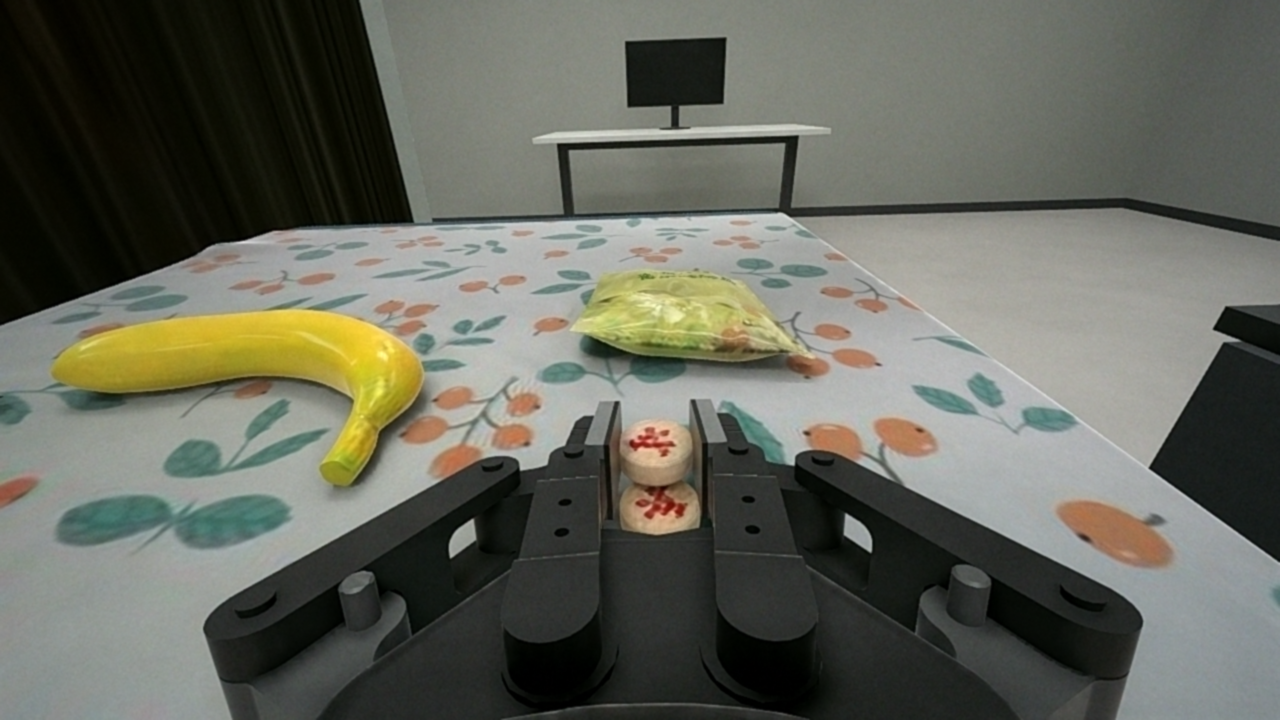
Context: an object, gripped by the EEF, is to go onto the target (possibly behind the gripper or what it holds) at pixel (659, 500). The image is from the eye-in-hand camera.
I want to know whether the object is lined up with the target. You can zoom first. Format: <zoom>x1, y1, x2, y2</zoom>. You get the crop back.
<zoom>540, 370, 750, 580</zoom>
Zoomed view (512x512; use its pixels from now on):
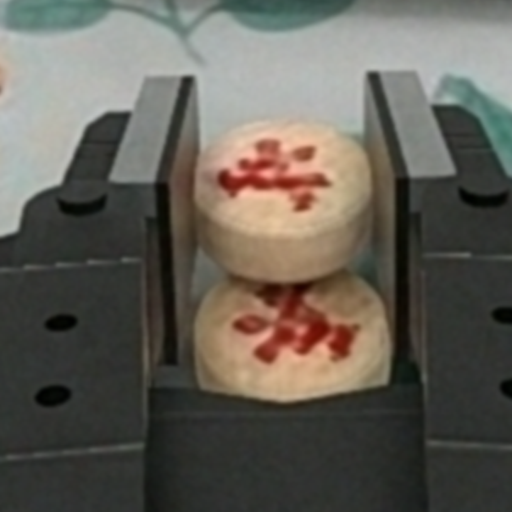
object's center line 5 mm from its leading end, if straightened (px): (283, 196)
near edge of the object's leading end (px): (285, 289)
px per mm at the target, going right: 8.0

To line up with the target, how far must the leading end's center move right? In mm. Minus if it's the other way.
1

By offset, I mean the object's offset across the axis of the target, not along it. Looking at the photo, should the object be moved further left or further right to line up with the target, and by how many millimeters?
Further right, 1 mm
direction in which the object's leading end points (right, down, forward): [0.04, 0.89, 0.46]
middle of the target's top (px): (292, 318)
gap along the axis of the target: 3 mm

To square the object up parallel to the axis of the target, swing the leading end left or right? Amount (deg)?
left, 1°

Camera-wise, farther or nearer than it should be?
Farther
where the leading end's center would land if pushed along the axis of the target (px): (284, 240)
